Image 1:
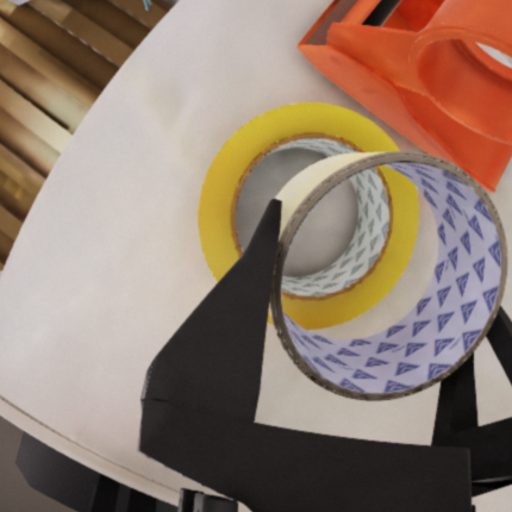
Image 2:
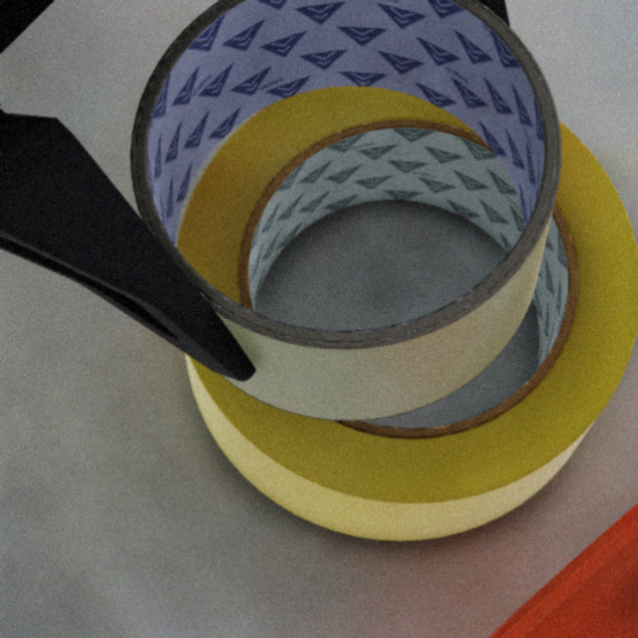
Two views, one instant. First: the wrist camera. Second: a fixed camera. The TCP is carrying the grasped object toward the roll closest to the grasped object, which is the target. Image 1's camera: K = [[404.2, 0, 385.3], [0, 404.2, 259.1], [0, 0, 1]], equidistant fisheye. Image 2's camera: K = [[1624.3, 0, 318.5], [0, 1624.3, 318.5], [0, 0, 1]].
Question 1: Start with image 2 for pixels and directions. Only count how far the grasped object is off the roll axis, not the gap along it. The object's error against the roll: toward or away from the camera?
Toward

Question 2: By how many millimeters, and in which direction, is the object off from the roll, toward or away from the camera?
7.1 mm toward the camera

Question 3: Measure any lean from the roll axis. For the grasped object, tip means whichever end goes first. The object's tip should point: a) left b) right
a

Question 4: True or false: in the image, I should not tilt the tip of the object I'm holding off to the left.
False

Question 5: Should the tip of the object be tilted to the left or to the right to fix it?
The tip should be tilted to the left.

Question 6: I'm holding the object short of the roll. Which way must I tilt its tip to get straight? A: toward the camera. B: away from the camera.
B

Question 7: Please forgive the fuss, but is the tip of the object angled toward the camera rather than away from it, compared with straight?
Yes

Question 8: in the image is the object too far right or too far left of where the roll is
too far left

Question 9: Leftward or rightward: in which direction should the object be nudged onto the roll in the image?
Rightward

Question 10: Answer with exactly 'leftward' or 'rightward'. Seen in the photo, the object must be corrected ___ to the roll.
rightward
